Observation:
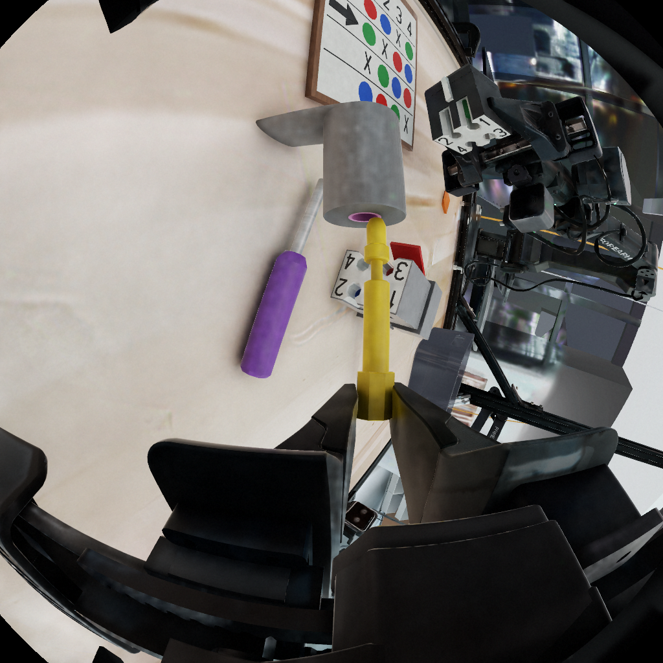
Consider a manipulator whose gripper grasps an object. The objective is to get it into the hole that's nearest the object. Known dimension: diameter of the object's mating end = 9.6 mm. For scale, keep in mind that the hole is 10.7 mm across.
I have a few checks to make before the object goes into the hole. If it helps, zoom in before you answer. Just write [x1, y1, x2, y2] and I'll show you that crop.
[330, 200, 450, 320]
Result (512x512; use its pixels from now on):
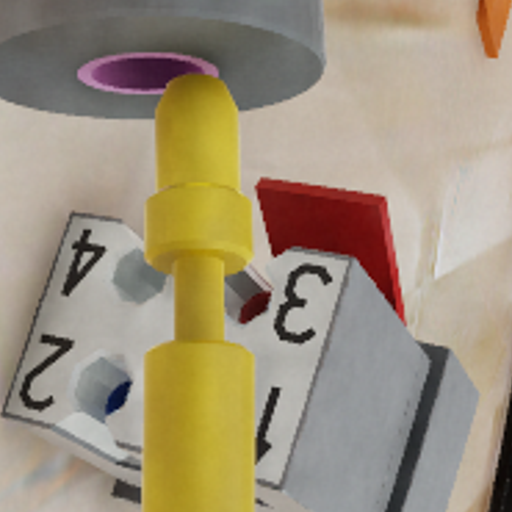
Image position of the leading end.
[196, 84]
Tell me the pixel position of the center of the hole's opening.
[147, 74]
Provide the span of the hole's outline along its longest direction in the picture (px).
114
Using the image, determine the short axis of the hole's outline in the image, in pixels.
33
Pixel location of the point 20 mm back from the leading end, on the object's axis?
[199, 290]
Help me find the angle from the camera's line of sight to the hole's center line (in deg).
72.6
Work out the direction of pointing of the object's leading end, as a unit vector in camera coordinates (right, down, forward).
[0.03, -1.00, 0.08]
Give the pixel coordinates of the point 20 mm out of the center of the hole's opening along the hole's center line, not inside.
[151, 280]
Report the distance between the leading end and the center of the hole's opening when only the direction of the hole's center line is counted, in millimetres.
2
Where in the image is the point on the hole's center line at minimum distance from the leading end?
[148, 95]
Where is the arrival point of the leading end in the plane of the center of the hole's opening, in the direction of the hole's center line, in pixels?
[195, 62]
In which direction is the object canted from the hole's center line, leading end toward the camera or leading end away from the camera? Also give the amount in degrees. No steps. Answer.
9.3 degrees away
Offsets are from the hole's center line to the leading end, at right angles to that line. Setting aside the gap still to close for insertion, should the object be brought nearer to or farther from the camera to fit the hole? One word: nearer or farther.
farther
